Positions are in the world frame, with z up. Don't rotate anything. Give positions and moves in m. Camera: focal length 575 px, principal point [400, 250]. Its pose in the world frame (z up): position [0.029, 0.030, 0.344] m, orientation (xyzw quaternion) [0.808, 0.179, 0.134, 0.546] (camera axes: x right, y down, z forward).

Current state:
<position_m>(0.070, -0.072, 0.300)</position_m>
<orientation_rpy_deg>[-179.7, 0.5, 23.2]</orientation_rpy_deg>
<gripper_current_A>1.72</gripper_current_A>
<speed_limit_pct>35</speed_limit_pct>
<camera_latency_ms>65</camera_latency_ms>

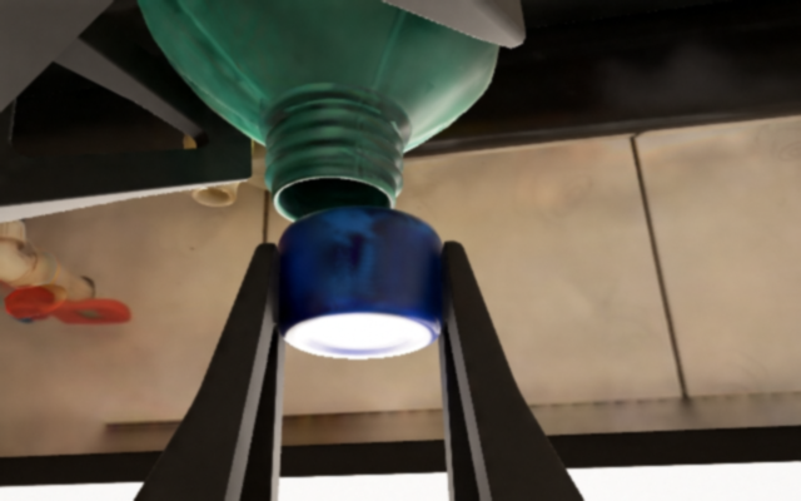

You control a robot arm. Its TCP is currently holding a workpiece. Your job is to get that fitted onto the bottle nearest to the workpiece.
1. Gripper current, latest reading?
1.72 A
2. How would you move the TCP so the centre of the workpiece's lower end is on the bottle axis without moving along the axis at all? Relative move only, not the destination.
(-0.005, -0.003, 0.000)
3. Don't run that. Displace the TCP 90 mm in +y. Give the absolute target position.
(0.070, 0.018, 0.300)
